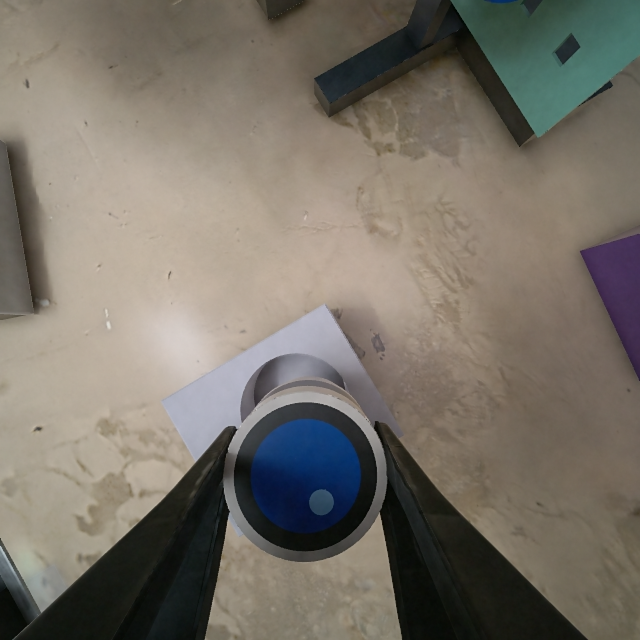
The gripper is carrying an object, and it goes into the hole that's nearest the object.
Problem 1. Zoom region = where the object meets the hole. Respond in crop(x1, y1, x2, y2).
crop(190, 300, 410, 520)
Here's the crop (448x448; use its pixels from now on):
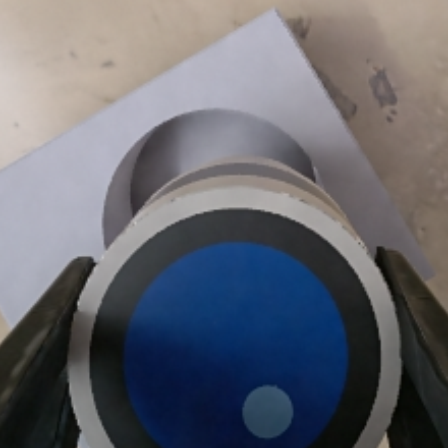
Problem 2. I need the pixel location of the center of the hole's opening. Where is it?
(216, 222)
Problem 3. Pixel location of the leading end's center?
(242, 251)
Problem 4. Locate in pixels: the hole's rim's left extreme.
(103, 205)
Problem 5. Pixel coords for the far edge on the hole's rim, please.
(198, 336)
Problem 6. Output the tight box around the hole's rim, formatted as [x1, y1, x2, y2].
[102, 108, 328, 337]
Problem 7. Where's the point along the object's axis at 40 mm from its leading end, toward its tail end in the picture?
(237, 336)
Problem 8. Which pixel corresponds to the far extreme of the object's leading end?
(227, 350)
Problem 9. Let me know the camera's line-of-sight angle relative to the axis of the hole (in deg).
19°
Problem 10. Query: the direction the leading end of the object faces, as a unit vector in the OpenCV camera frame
[-0.02, 0.07, 1.00]
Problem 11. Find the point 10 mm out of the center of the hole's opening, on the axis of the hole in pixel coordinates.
(212, 236)
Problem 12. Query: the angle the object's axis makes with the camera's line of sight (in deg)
20°
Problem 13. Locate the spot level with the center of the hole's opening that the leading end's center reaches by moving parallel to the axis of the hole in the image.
(243, 246)
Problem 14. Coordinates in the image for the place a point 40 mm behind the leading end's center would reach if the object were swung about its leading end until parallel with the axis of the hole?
(235, 344)
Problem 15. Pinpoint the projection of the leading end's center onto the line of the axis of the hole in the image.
(214, 227)
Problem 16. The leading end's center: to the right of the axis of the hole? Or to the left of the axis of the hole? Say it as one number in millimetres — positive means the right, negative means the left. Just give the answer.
8.0
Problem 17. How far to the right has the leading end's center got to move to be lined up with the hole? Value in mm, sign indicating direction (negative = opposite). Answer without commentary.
-8.0
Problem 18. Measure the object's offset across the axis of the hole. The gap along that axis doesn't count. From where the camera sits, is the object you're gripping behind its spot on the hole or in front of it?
Behind
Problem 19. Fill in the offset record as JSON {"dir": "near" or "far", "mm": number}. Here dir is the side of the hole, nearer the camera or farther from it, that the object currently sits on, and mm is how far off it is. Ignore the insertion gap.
{"dir": "far", "mm": 5.1}
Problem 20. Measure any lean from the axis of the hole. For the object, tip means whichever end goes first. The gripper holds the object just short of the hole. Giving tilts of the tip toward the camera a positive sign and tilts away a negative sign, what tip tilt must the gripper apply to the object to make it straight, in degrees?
+2°
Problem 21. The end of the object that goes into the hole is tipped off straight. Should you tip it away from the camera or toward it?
toward
